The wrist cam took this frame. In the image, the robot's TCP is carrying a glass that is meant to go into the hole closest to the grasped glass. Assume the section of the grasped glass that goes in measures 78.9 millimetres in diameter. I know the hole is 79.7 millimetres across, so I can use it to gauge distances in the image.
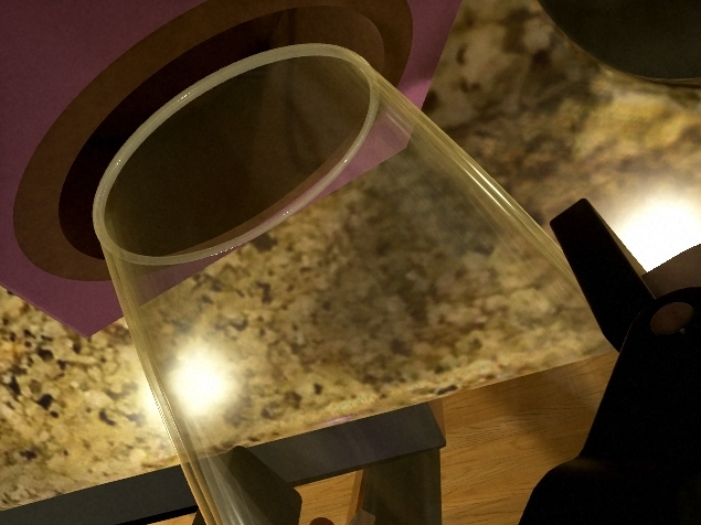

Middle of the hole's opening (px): (238, 152)
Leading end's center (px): (246, 165)
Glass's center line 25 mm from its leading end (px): (305, 256)
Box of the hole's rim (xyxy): [58, 5, 384, 261]
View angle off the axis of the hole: 64°
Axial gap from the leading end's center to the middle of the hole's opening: 3.9 mm
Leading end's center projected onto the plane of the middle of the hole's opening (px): (236, 152)
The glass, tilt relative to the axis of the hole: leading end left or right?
Right
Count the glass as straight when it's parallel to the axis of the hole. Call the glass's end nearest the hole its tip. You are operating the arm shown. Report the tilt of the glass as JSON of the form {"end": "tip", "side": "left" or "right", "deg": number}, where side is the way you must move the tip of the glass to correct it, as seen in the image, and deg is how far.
{"end": "tip", "side": "left", "deg": 2}
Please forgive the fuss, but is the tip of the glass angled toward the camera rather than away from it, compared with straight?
No
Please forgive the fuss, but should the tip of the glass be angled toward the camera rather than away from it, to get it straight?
Yes
